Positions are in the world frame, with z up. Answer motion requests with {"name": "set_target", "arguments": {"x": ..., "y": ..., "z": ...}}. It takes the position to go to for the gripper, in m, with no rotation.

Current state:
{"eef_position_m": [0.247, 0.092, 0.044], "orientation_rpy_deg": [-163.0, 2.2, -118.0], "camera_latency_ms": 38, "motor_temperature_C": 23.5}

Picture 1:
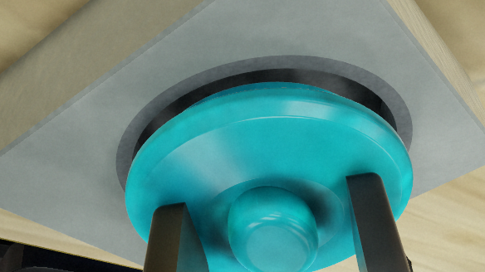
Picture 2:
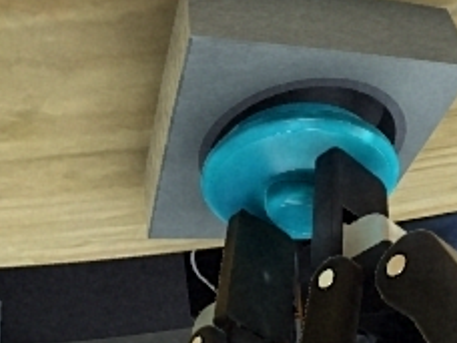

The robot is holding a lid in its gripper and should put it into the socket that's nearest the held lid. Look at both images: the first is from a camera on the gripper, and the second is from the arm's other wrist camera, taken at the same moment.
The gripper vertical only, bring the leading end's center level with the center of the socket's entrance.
{"name": "set_target", "arguments": {"x": 0.247, "y": 0.092, "z": 0.041}}
